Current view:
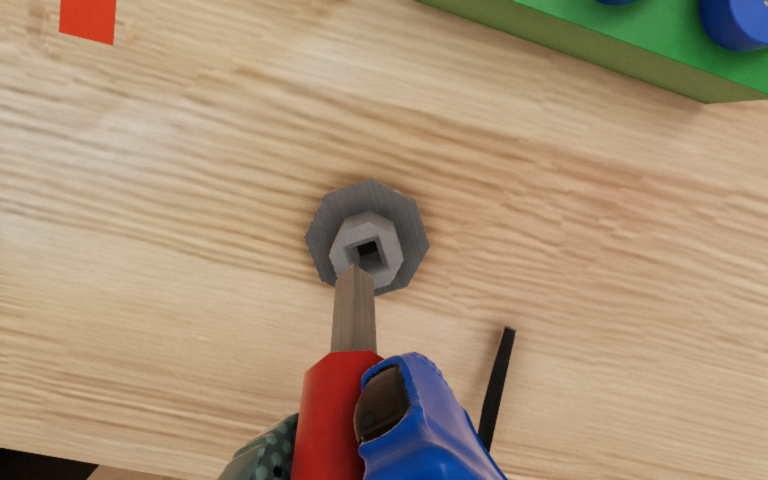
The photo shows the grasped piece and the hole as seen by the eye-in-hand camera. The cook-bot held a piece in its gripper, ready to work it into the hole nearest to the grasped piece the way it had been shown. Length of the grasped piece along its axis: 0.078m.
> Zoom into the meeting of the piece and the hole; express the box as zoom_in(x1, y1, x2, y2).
zoom_in(290, 150, 500, 360)
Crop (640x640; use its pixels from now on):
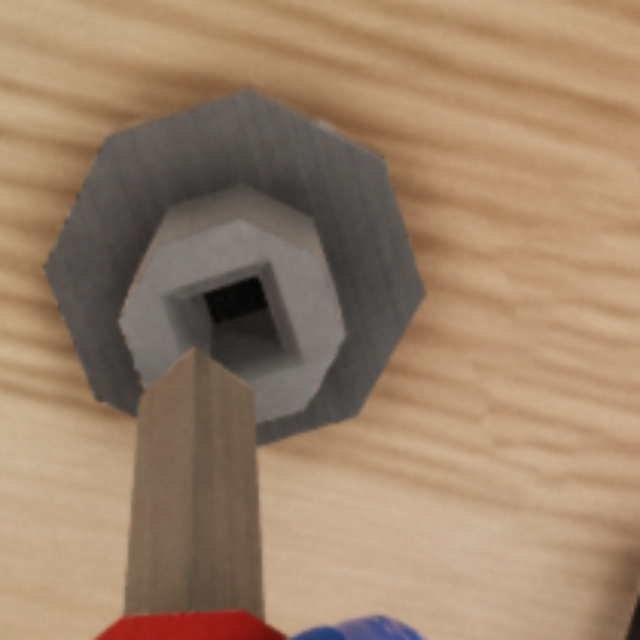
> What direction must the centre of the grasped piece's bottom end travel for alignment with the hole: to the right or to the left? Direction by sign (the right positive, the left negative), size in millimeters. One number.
3.0
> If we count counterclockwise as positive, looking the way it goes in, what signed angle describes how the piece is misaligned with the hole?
29°
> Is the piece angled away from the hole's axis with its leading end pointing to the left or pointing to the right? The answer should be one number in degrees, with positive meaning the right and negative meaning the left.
-4
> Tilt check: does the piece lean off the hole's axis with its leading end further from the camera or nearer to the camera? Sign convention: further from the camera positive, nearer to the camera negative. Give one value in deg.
-18
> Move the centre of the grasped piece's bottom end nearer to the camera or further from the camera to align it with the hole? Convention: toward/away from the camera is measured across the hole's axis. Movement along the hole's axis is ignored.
further
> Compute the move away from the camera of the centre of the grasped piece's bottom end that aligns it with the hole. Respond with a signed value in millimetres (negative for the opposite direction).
3.6
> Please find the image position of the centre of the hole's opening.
(232, 329)
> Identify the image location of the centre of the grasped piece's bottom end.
(197, 382)
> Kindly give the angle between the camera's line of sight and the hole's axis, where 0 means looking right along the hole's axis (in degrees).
18
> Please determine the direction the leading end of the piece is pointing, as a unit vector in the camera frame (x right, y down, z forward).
[-0.05, -0.56, 0.83]
